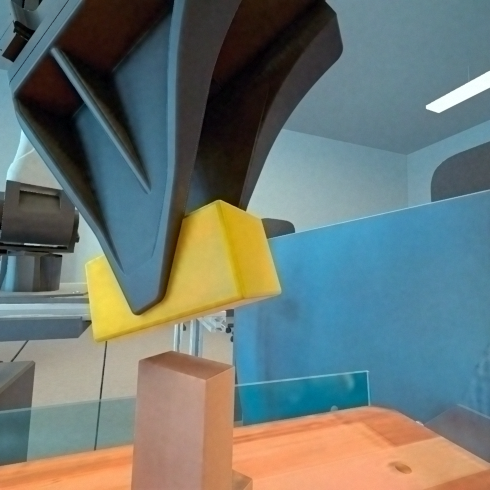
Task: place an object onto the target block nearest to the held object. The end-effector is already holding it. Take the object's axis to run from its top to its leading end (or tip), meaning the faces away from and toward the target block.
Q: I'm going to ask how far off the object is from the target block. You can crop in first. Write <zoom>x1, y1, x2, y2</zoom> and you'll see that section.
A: <zoom>30, 160, 320, 450</zoom>
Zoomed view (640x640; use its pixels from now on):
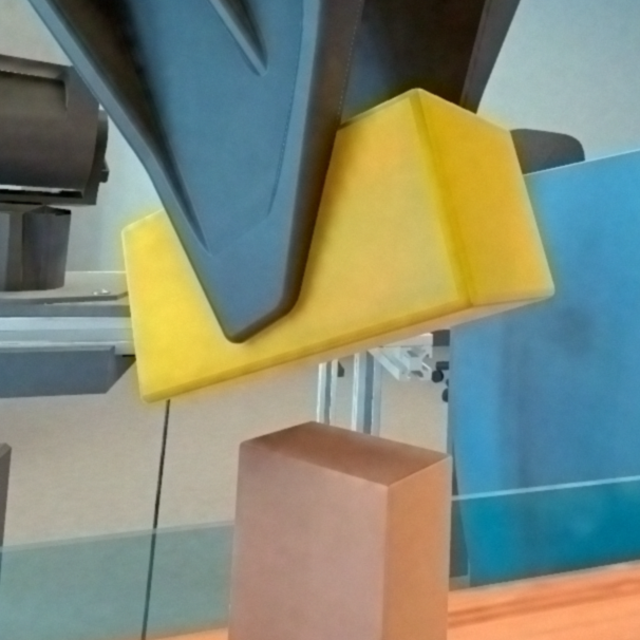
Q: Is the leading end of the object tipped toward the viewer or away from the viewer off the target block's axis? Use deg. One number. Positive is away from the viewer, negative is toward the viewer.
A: -12
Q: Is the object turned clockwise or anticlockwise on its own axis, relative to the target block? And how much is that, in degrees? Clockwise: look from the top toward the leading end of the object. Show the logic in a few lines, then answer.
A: Across its leading end, its midline runs from (215, 389) to (523, 300)
Matched to the target block, that would run from (225, 387) to (516, 301)
So it's rolled about 4° anticlockwise
So: Anticlockwise, 4 degrees
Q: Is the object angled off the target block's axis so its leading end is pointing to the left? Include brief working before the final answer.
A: Leading end at (350, 350)
20 mm back along its center line: (325, 225)
If it were straight, that would be at (356, 219)
The difference has a component of 31.2 px to the left
At about 6.48 px/mm, that's 31.2 / 6.48 = 4.8 mm
Its top leans asin(4.8 / 20) = 14° that way, so its leading end points to the right
So: No
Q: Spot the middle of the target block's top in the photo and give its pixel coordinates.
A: (346, 447)
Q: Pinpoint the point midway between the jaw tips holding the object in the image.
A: (344, 316)
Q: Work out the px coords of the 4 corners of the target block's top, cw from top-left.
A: (238, 441), (313, 418), (457, 452), (391, 484)
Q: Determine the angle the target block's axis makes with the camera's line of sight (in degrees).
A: 73 degrees
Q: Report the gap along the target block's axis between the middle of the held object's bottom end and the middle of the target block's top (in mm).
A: 14.3 mm
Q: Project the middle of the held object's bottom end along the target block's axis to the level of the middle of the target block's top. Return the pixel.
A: (346, 447)
